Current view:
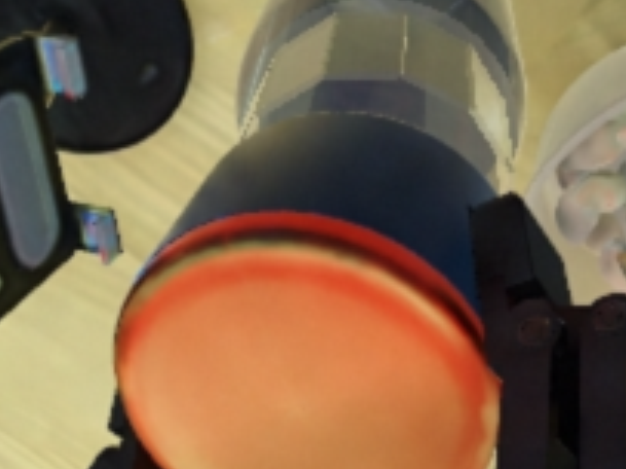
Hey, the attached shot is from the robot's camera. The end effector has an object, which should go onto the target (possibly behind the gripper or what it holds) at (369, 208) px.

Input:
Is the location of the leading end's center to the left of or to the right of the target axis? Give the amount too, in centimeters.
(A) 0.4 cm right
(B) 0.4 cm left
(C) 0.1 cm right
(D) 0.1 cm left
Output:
D
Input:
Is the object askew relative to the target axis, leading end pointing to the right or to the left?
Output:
right
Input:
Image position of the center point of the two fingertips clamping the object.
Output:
(327, 294)
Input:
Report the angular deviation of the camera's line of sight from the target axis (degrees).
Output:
30 degrees
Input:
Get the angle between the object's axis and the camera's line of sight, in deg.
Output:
33 degrees
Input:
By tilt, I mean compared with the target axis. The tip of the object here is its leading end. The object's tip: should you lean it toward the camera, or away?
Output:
toward
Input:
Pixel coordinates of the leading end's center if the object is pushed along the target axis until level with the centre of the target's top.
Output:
(357, 237)
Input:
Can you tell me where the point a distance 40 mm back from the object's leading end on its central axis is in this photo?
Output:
(298, 403)
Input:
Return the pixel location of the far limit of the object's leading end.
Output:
(337, 399)
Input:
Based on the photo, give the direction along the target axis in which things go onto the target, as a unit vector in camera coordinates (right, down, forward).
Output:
[0.07, -0.56, 0.82]
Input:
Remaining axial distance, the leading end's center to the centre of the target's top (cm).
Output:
1.1 cm
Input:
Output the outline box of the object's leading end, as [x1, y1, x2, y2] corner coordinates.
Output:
[193, 108, 525, 402]
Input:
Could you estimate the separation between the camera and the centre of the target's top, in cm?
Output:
18.1 cm
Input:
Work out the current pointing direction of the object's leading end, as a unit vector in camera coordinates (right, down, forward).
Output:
[0.20, -0.51, 0.84]
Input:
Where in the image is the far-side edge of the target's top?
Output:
(354, 324)
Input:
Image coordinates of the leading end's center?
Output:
(353, 269)
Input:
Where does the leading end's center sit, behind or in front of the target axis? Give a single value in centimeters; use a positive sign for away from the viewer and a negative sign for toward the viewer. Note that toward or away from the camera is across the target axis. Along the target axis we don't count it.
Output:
0.7
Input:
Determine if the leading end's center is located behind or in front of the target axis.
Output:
behind
